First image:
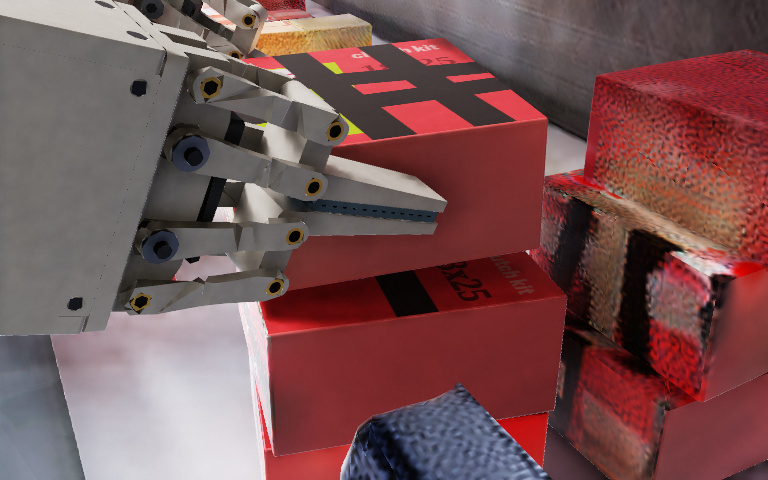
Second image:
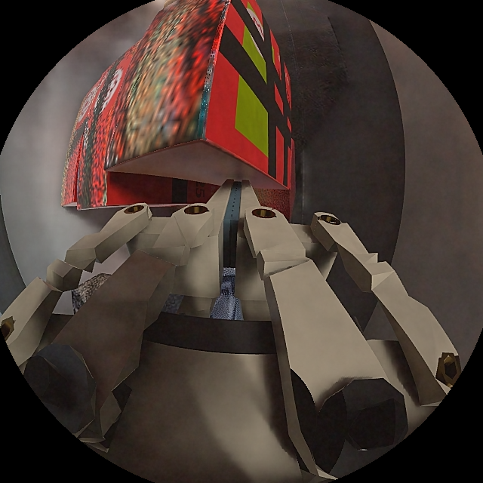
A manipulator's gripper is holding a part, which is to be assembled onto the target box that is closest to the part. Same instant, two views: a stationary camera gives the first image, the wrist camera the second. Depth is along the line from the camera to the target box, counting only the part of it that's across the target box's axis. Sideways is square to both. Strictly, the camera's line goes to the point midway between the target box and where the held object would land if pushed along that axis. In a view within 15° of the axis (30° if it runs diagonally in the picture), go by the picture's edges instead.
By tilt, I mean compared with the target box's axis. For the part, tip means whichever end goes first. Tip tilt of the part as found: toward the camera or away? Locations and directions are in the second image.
As found, the tip is tilted 3° away from the camera.
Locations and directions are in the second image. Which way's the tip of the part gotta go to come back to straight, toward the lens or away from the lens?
Toward
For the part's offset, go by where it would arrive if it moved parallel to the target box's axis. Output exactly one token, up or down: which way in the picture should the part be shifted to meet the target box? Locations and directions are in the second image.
down
